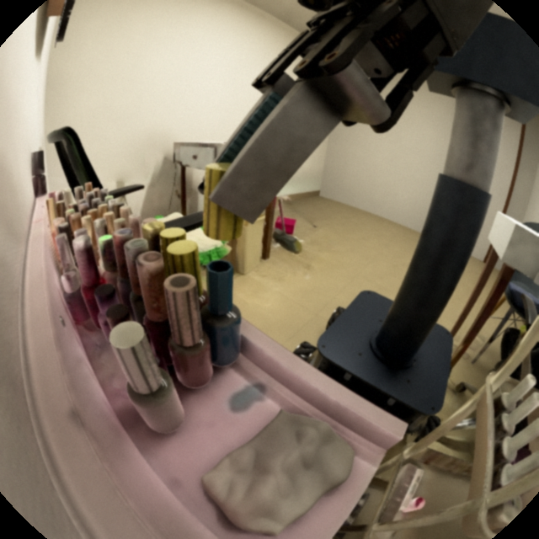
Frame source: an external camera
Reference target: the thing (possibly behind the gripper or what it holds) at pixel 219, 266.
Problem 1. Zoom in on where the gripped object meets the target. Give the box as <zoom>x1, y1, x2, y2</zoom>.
<zoom>140, 150, 300, 310</zoom>
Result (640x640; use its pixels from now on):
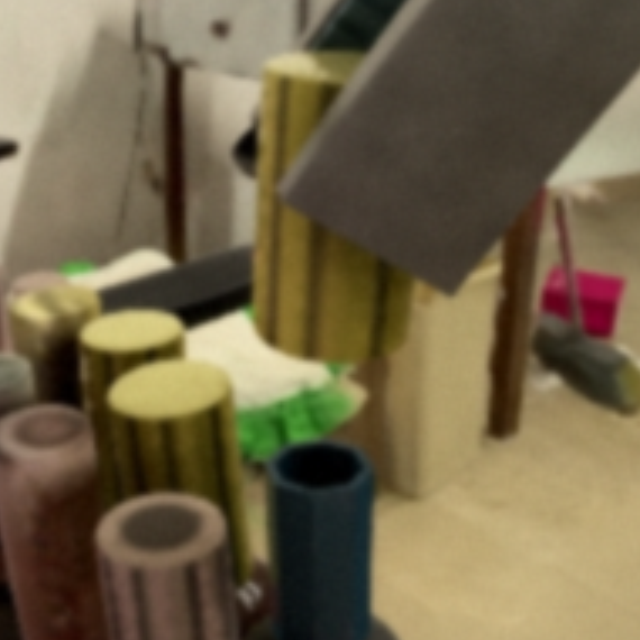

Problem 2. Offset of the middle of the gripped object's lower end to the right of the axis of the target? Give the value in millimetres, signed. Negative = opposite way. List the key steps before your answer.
Lower end at (332, 327), target at (319, 465)
Gap along the axis ≈ 23.3 mm
Pushed straight on, it lands at (330, 477)
Its miss has a component of 10.7 px to the right
Scale that way ≈ 6.85 px/mm
Offset = 10.7 / 6.85 = 1.6 mm
=> 1.6

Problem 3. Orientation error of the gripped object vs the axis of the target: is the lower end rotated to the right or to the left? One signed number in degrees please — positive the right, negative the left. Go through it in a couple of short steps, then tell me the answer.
Lower end at (332, 327)
30 mm back along its center line: (346, 105)
If it were straight, that would be at (341, 102)
The difference has a component of 5.0 px to the right
At about 8.26 px/mm, that's 5.0 / 8.26 = 0.6 mm
Its back end leans asin(0.6 / 30) = 1° that way, so its lower end points to the left
=> -1

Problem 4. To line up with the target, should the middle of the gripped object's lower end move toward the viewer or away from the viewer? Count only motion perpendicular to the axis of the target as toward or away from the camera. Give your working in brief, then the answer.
Lower end at (332, 327), target at (319, 465)
Gap along the axis ≈ 23.3 mm
Pushed straight on, it lands at (330, 477)
Its miss has a component of 12.2 px toward the viewer
Scale that way ≈ 3.56 px/mm
Offset = 12.2 / 3.56 = 3.4 mm
=> away
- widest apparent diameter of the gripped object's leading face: 157 px
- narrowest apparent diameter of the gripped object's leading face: 70 px
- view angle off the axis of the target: 59°
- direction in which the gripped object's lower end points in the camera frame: [-0.14, 0.82, 0.56]
